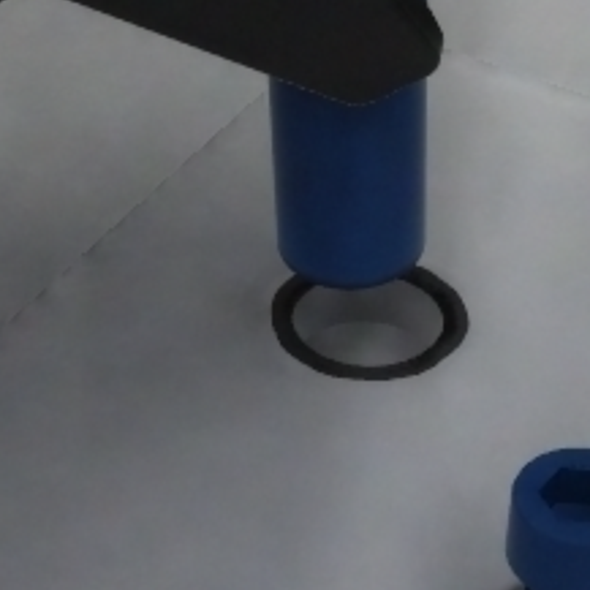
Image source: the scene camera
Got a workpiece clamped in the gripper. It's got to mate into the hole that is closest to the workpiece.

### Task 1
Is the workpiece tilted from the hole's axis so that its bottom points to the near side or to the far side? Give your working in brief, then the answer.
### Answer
If it were straight, the workpiece would be seen about 52° from end-on
It's seen about 47° from end-on
Its rear end leans 52 - 47 = 5° to the near side, so its bottom points to the far side
Answer: far side
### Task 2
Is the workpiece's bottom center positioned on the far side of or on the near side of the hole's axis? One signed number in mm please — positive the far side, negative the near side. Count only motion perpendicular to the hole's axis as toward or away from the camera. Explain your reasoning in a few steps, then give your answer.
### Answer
Bottom at (352, 241), hole at (368, 316)
Gap along the axis ≈ 13.0 mm
Pushed straight in, it lands at (347, 333)
Its miss has a component of 17.6 px to the near side
Scale that way ≈ 5.78 px/mm
Offset = 17.6 / 5.78 = 3.0 mm
Answer: -3.0
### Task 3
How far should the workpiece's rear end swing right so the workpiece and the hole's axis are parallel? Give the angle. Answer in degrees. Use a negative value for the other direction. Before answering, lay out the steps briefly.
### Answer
Bottom at (352, 241)
10 mm back along its center line: (350, 172)
If it were straight, that would be at (356, 166)
The difference has a component of 5.4 px left
At about 9.65 px/mm, that's 5.4 / 9.65 = 0.6 mm
Its rear end leans asin(0.6 / 10) = 3° that way, so its bottom points right
Answer: +3
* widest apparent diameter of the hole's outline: 152 px
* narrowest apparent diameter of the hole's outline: 96 px
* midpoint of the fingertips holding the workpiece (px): (409, 17)
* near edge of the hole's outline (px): (365, 366)
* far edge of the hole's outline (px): (370, 269)
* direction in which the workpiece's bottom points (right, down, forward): [-0.09, 0.76, 0.65]
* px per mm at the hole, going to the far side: 5.7
